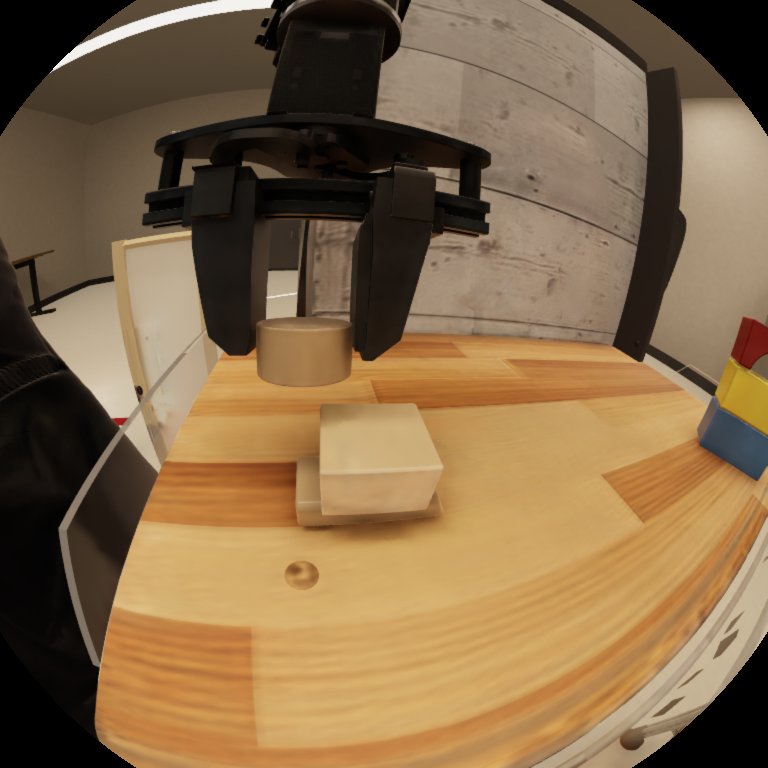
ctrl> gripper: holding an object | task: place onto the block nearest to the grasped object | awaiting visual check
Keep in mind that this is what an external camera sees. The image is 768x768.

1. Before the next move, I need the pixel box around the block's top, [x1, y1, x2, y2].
[318, 401, 445, 472]

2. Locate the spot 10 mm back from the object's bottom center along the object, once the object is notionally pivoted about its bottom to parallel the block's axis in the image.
x=303, y=339

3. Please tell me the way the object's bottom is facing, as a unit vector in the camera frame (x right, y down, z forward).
[-0.07, 0.95, 0.30]

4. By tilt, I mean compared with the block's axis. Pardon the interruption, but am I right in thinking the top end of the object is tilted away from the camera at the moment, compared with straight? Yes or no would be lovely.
Yes

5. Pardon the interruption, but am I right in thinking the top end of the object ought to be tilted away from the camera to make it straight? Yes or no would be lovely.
No

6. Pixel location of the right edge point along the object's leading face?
x=351, y=374

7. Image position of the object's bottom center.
x=304, y=372

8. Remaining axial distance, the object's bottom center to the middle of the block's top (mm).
9 mm

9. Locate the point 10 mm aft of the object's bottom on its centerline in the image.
x=304, y=338

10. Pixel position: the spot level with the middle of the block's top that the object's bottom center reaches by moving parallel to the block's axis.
x=305, y=400

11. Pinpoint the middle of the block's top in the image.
x=375, y=431

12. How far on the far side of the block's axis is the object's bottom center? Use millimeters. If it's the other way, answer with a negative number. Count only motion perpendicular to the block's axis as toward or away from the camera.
15

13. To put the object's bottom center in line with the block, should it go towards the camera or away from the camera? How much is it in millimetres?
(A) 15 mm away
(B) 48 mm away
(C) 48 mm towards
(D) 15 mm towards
D

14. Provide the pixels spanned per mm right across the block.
3.8

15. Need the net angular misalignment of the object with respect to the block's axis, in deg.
10 deg

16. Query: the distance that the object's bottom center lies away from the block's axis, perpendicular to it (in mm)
25 mm
